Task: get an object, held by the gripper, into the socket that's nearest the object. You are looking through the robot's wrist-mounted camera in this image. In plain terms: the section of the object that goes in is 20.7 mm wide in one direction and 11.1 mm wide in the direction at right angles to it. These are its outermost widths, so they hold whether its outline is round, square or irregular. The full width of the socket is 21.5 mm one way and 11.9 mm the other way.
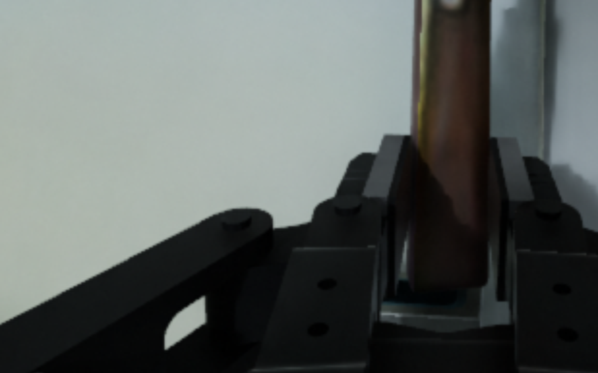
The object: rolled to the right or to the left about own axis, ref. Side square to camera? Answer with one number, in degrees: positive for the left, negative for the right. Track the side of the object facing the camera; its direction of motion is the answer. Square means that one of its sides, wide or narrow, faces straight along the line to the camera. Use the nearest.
-12.6

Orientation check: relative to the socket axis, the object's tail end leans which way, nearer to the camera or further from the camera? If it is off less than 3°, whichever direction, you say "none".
none

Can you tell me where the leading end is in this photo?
(447, 284)

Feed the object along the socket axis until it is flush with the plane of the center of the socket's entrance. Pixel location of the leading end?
(447, 291)

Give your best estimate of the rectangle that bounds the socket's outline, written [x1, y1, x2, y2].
[369, 279, 459, 306]

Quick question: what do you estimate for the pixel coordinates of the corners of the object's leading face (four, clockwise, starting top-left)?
(406, 278), (479, 271), (489, 290), (412, 297)

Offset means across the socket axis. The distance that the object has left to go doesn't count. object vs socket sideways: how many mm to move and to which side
8.0 mm, left

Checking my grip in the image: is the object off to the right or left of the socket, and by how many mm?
Right, 8.0 mm

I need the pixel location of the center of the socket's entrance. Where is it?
(415, 292)

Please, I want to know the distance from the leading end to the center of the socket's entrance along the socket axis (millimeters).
2.1

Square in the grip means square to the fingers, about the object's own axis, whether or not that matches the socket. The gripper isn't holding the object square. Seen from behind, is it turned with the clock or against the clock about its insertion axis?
It's turned against the clock.

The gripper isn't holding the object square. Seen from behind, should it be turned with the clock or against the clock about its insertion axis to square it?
It should be turned with the clock.

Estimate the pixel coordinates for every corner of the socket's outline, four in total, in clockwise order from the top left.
(379, 279), (459, 283), (455, 306), (369, 301)

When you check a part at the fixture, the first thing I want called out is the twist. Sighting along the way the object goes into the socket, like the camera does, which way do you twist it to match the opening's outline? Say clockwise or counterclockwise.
clockwise

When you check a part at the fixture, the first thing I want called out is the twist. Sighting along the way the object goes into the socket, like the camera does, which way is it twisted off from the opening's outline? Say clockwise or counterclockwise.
counterclockwise

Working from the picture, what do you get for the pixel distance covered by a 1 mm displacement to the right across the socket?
3.9

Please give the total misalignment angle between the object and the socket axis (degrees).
0.9
